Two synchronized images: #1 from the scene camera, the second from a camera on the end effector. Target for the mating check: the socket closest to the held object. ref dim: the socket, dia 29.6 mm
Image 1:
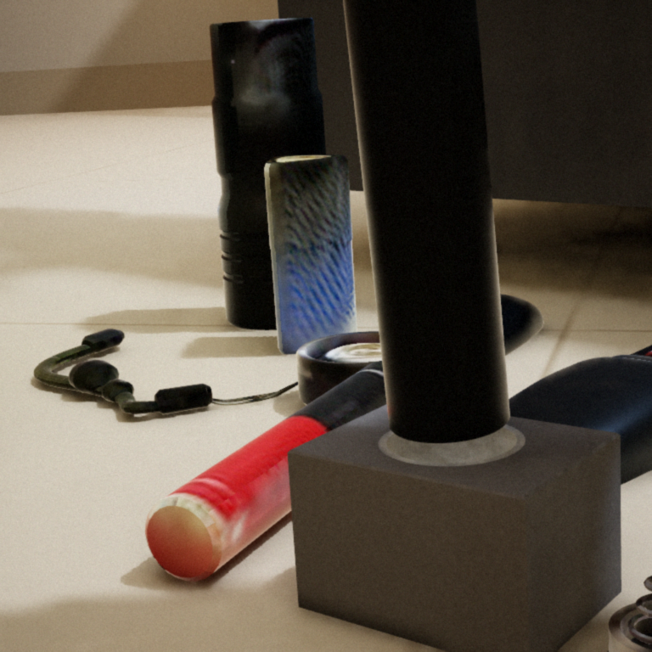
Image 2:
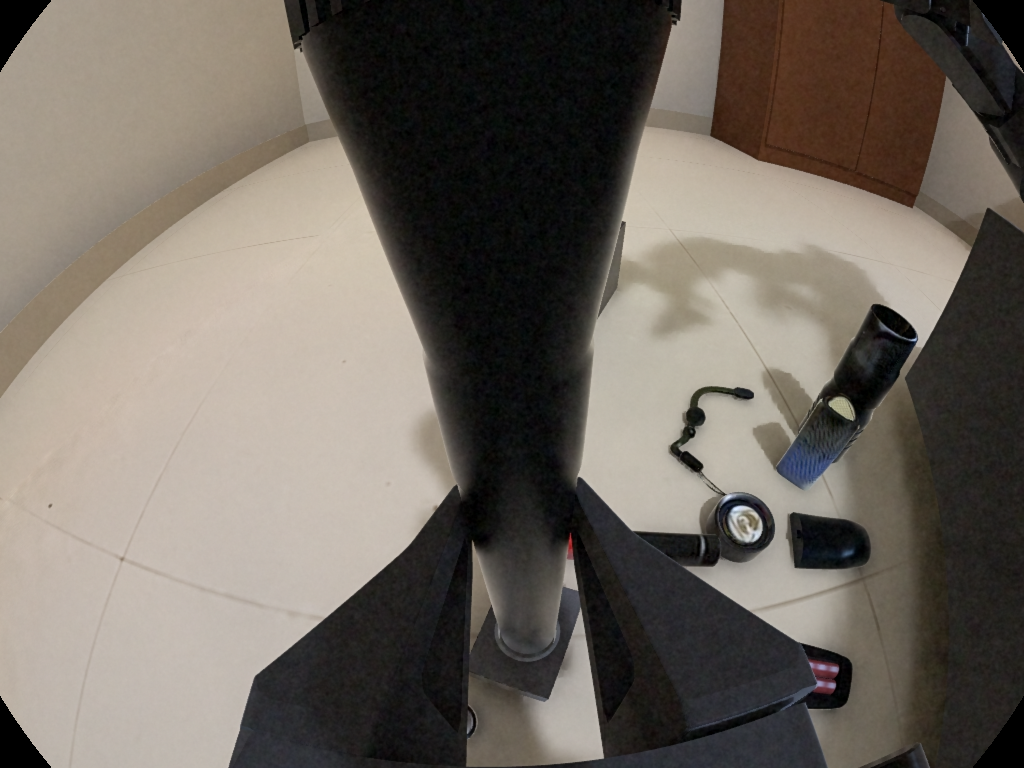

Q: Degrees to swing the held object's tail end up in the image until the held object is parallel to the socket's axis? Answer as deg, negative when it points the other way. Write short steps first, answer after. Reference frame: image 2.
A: Leading end at (527, 628)
50 mm back along its center line: (525, 597)
If it were straight, that would be at (530, 602)
The difference has a component of 5.2 px up in the image
At about 2.32 px/mm, that's 5.2 / 2.32 = 2.2 mm
Its tail end leans asin(2.2 / 50) = 3° that way, so its leading end points down in the image
So: -3
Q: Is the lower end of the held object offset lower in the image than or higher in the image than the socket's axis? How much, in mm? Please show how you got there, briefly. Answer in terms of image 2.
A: Leading end at (527, 628), socket at (527, 630)
Gap along the axis ≈ 4.4 mm
Pushed straight in, it lands at (527, 630)
Its miss has a component of 0.5 px up in the image
Scale that way ≈ 1.81 px/mm
Offset = 0.5 / 1.81 = 0.3 mm
So: 0.3 mm higher
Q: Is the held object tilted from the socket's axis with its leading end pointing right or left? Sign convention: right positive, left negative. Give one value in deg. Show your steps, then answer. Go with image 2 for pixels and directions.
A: Leading end at (527, 628)
50 mm back along its center line: (525, 597)
If it were straight, that would be at (530, 602)
The difference has a component of 4.6 px left
At about 2.53 px/mm, that's 4.6 / 2.53 = 1.8 mm
Its tail end leans asin(1.8 / 50) = 2° that way, so its leading end points right
So: +2
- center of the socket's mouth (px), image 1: (451, 440)
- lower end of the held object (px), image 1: (449, 422)
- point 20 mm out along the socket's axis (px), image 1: (447, 356)
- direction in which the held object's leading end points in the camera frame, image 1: [0.12, 0.96, 0.25]
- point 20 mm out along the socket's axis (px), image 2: (528, 622)
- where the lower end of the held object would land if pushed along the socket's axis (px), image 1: (450, 440)
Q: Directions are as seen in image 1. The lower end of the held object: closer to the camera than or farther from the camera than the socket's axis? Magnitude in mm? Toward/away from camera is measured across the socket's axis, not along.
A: 0.3 mm farther
